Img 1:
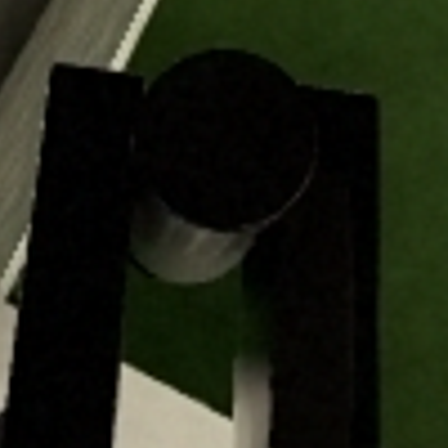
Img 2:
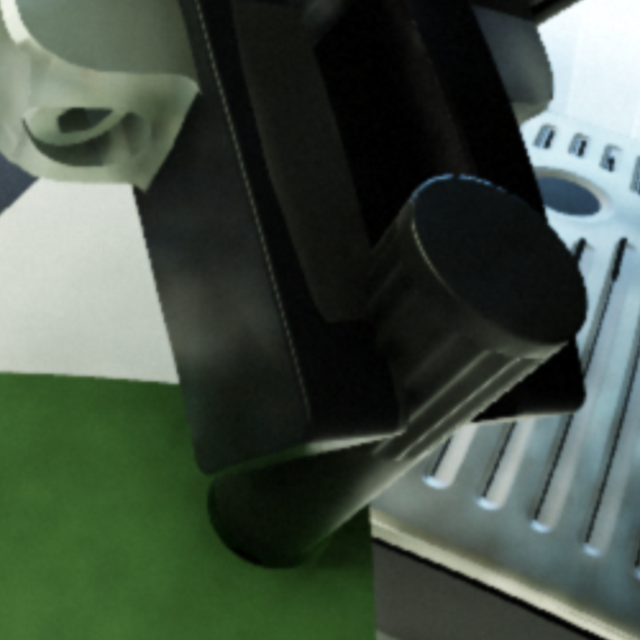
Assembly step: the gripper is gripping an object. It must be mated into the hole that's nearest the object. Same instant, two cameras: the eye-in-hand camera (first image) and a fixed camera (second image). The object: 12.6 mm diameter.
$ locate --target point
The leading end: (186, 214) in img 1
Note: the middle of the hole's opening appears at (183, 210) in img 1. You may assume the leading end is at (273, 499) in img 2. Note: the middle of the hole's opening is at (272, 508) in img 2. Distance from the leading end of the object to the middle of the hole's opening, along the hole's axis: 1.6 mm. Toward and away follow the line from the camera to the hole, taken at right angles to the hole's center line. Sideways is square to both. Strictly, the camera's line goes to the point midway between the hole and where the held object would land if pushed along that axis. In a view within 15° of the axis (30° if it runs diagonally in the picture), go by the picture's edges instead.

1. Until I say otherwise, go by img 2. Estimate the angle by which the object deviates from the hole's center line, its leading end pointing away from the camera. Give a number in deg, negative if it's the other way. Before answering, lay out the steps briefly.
If it were straight, the object would be seen about 31° from end-on
It's seen about 30° from end-on
Its tail end leans 31 - 30 = 1° closer to the camera, so its leading end points farther from the camera
So: 1
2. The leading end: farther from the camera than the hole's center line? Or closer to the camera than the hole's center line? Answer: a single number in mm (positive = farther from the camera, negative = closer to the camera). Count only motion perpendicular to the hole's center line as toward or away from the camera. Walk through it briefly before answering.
Leading end at (273, 499), hole at (272, 508)
Gap along the axis ≈ 1.6 mm
Pushed straight in, it lands at (270, 506)
Its miss has a component of 1.1 px farther from the camera
Scale that way ≈ 8.18 px/mm
Offset = 1.1 / 8.18 = 0.1 mm
So: 0.1
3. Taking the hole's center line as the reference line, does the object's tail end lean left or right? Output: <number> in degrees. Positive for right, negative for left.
7
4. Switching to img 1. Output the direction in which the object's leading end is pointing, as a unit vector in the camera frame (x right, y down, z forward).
[-0.01, 0.27, 0.96]
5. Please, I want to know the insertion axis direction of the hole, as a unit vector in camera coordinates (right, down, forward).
[-0.06, 0.15, 0.99]
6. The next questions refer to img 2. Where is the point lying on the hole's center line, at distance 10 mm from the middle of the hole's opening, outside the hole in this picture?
(297, 461)
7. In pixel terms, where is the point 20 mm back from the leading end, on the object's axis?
(355, 410)
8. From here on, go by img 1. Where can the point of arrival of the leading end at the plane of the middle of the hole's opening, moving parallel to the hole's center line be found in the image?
(184, 214)
